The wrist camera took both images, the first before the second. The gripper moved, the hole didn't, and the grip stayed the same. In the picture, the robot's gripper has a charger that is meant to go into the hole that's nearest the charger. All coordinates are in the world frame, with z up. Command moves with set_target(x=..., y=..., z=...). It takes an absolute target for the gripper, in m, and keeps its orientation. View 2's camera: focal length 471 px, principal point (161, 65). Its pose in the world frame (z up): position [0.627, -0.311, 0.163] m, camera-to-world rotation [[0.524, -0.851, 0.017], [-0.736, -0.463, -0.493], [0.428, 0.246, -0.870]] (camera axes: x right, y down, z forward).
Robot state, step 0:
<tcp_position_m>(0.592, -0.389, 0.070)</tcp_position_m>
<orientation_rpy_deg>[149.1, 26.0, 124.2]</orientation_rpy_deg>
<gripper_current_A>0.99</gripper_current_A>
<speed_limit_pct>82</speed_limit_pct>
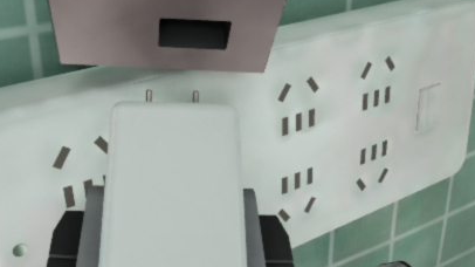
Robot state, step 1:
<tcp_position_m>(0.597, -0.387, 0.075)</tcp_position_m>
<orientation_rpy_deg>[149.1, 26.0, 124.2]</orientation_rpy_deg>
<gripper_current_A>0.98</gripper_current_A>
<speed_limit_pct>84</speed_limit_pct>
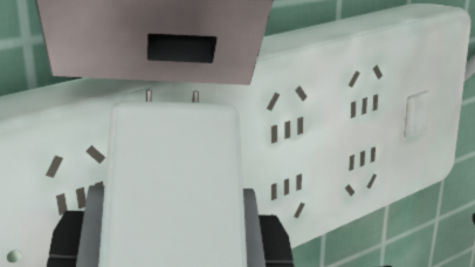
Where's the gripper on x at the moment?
0.597 m

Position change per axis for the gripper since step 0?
(0.005, 0.002, 0.005)

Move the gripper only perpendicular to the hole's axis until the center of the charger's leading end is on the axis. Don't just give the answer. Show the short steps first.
Now at (0.597, -0.387, 0.075)
Move by (0.007, 0.005, 0.006)
x: 0.597 + 0.007 = 0.604
y: -0.387 + 0.005 = -0.382
z: 0.075 + 0.006 = 0.081
So: set_target(x=0.604, y=-0.382, z=0.081)
